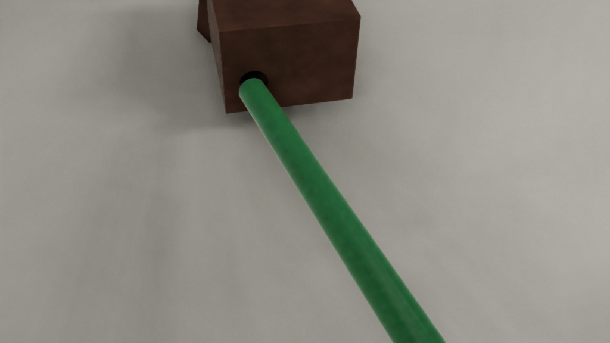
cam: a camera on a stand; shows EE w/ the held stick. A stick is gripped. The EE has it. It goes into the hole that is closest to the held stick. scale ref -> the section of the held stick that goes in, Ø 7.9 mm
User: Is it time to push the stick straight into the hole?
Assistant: Not yet. Tilt the stick's tail end 11° to the left and 4° away from the viewer, pivoting on its leading end. Move the stick 1.1 mm to the right and 3.7 mm away from the viewer. Then slide it straight in.
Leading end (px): x=251, y=90
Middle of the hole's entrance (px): x=253, y=83
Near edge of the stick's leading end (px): x=248, y=79
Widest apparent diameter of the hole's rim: 29 px
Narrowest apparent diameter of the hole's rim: 23 px
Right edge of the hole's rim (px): x=268, y=79
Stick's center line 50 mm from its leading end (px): x=324, y=199
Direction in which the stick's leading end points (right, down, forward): [-0.39, -0.58, 0.71]
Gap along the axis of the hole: 8.1 mm
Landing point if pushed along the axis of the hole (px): x=247, y=74
